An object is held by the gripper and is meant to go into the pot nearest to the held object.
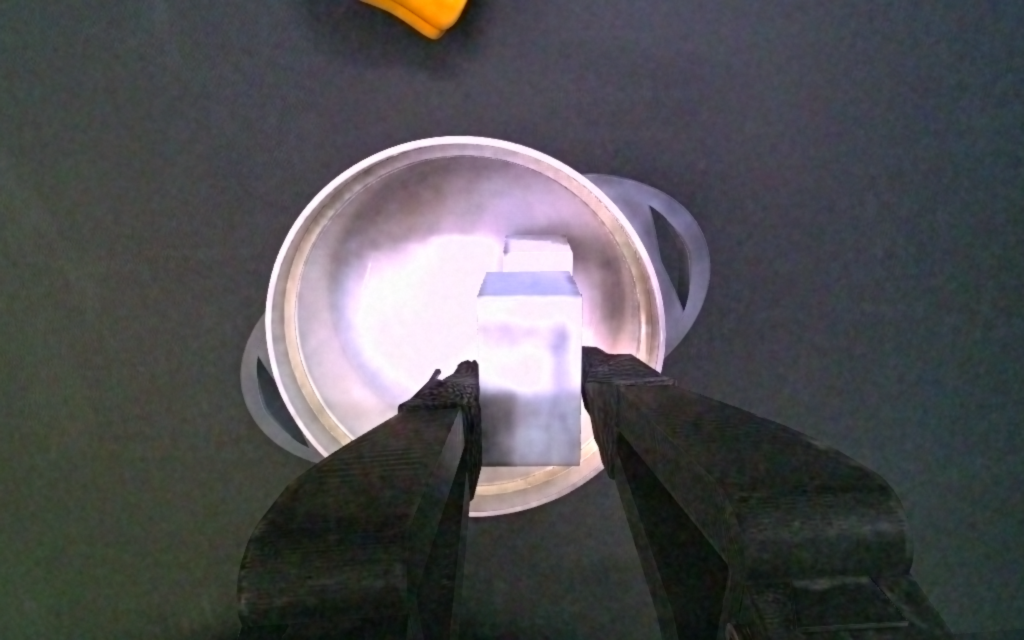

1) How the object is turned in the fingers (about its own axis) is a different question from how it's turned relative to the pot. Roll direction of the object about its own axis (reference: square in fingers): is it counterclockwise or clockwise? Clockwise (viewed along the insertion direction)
Clockwise
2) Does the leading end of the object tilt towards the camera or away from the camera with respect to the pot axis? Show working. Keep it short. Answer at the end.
If it were straight, the object would be seen about 20° from end-on
It's seen about 15° from end-on
Its back end leans 20 - 15 = 5° towards the camera, so its leading end points away from the camera
=> Away
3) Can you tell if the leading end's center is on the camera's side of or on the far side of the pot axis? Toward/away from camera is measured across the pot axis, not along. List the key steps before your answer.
Leading end at [528, 340], pot at [465, 345]
Gap along the axis ≈ 11.1 mm
Pushed straight in, it lands at [527, 327]
Its miss has a component of 25.1 px towards the camera
Scale that way ≈ 3.22 px/mm
Offset = 25.1 / 3.22 = 7.8 mm
=> Camera's side
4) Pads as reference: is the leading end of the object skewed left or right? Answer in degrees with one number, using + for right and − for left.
3
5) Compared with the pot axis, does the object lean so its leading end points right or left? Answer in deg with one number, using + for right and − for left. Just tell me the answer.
1
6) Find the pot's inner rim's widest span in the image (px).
388 px
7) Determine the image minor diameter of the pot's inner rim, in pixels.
364 px
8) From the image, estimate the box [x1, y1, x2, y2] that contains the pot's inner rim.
[273, 143, 658, 511]
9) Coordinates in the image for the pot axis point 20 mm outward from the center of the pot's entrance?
[458, 371]
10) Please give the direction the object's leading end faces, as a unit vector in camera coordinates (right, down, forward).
[0.02, -0.23, 0.97]
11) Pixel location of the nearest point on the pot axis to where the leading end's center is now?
[461, 359]
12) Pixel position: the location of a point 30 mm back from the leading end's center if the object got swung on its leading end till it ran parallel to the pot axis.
[529, 385]
